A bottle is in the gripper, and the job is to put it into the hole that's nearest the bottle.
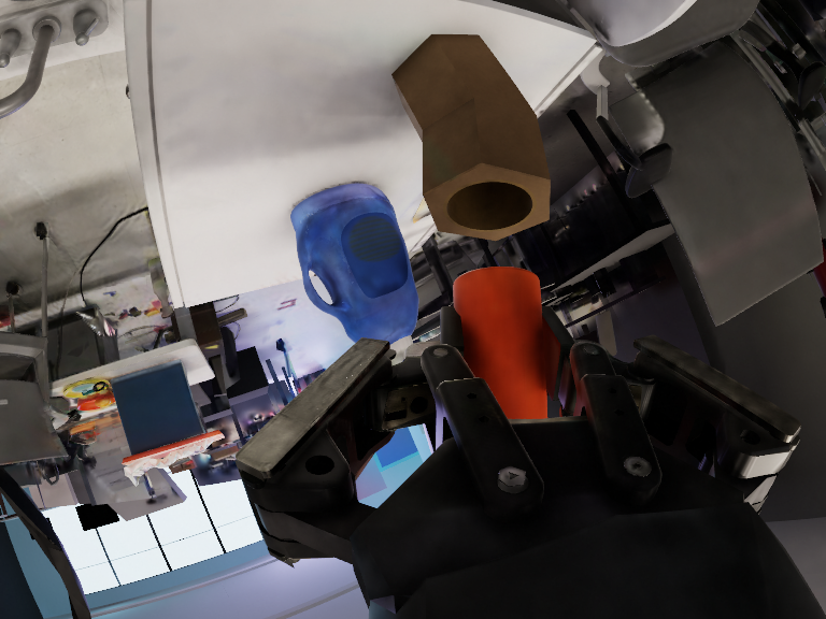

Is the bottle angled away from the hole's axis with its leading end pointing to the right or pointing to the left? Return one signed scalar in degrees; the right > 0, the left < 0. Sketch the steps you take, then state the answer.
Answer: Leading end at (496, 281)
30 mm back along its center line: (499, 355)
If it were straight, that would be at (500, 354)
The difference has a component of 0.9 px to the left
At about 2.63 px/mm, that's 0.9 / 2.63 = 0.3 mm
Its back end leans asin(0.3 / 30) = 1° that way, so its leading end points to the right
=> 1

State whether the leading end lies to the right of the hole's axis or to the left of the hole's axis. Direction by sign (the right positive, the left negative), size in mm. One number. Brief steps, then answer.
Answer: Leading end at (496, 281), hole at (489, 207)
Gap along the axis ≈ 33.6 mm
Pushed straight in, it lands at (490, 210)
Its miss has a component of 0.3 px to the right
Scale that way ≈ 2.3 px/mm
Offset = 0.3 / 2.3 = 0.1 mm
=> 0.1

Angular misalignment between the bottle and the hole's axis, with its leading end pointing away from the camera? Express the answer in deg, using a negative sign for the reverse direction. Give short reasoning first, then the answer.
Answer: If it were straight, the bottle would be seen about 66° from end-on
It's seen about 70° from end-on
Its back end leans 70 - 66 = 4° further from the camera, so its leading end points nearer to the camera
=> -4
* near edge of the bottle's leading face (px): (495, 265)
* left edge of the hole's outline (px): (447, 211)
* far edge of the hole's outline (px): (491, 229)
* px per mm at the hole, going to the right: 2.3
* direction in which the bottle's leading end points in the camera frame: [0.01, -0.96, 0.28]
